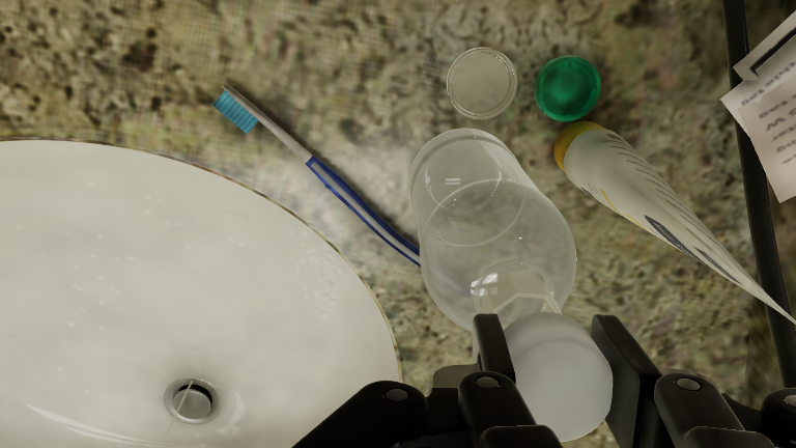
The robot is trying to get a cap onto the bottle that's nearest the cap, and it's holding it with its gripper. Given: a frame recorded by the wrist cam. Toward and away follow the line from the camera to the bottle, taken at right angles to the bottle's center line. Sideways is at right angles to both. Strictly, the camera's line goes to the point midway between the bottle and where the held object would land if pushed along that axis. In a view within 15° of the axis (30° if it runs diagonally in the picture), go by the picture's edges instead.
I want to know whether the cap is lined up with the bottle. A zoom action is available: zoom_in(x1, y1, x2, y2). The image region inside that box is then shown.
zoom_in(510, 258, 700, 448)
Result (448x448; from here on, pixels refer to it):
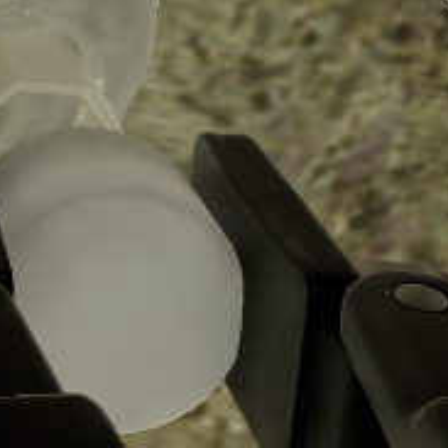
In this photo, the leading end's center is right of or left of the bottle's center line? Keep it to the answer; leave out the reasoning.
right
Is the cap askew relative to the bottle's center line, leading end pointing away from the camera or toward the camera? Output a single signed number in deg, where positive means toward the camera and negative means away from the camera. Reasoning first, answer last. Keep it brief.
Leading end at [79, 243]
10 mm back along its center line: [97, 280]
If it were straight, that would be at [101, 295]
The difference has a component of 14.5 px toward the camera
At about 7.4 px/mm, that's 14.5 / 7.4 = 2.0 mm
Its tail end leans asin(2.0 / 10) = 12° that way, so its leading end points away from the camera
=> -12
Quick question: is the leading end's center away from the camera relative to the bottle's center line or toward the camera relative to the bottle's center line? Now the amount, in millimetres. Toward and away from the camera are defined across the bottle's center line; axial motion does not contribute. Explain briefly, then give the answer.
Leading end at [79, 243], bottle at [37, 157]
Gap along the axis ≈ 22.3 mm
Pushed straight on, it lands at [37, 144]
Its miss has a component of 11.4 px toward the camera
Scale that way ≈ 6.44 px/mm
Offset = 11.4 / 6.44 = 1.8 mm
=> toward, 1.8 mm
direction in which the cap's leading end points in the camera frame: [0.04, -0.18, 0.98]
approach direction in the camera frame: [-0.02, -0.37, 0.93]
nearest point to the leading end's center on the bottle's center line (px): [78, 256]
